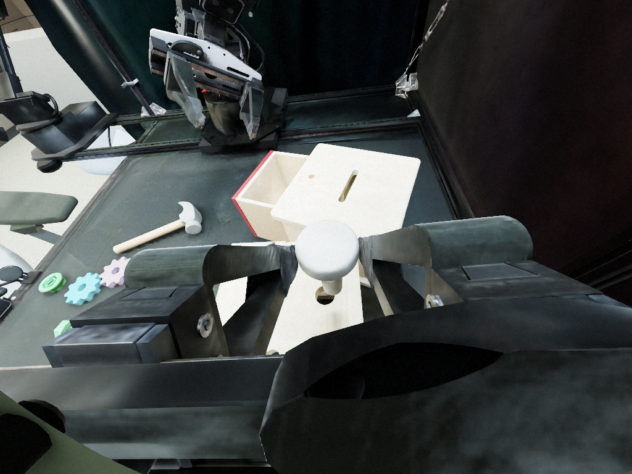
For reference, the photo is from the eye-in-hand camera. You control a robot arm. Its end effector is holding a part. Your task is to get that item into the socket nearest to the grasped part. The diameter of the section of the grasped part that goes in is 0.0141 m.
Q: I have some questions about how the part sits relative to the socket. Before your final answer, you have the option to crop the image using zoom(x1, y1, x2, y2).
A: zoom(290, 220, 390, 320)
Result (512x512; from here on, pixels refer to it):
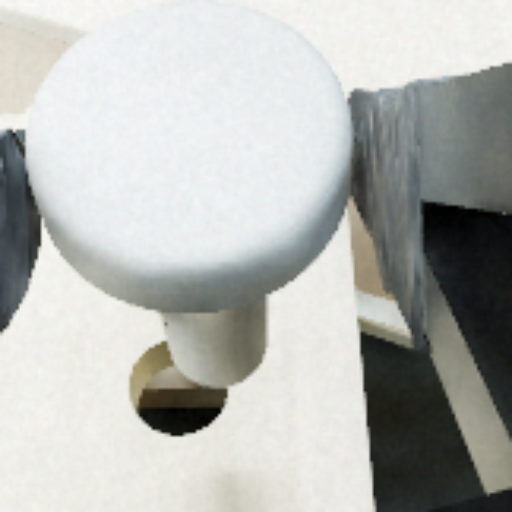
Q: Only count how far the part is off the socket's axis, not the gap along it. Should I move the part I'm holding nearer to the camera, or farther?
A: I should move it farther.
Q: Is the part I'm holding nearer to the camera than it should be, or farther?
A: It's nearer than it should be.
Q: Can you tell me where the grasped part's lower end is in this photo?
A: (218, 341)
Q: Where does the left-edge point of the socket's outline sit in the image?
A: (129, 395)
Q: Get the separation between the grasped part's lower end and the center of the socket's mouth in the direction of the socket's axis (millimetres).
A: 28.3
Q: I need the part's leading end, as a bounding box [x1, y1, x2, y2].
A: [169, 296, 267, 389]
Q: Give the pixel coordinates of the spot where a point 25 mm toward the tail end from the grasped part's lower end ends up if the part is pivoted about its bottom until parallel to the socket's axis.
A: (206, 262)
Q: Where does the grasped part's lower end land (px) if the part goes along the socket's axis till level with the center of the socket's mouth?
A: (228, 410)
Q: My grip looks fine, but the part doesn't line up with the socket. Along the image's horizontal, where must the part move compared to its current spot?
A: To the left of it.
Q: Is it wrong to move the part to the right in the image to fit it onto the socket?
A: Yes
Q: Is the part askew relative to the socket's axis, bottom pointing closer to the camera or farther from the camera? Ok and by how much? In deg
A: 1° closer
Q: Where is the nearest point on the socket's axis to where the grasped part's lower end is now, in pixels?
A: (161, 315)
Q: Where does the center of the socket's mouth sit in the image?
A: (178, 385)
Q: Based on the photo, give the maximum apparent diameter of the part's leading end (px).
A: 98
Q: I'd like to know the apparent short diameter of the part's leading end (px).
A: 92
